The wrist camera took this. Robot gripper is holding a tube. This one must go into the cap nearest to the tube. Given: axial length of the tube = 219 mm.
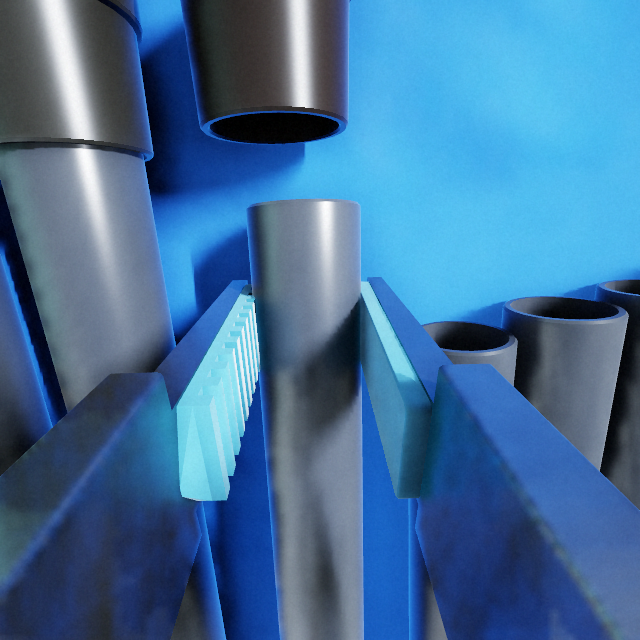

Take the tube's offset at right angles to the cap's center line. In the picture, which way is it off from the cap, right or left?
right

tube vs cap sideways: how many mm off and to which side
5 mm, right

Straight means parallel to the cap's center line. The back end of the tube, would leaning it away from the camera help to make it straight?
Yes

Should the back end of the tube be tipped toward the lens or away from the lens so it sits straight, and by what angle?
Away from the lens, 4°

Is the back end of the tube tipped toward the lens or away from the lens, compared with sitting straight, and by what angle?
Toward the lens, 4°

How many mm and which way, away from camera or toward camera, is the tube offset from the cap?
2 mm away from the camera.
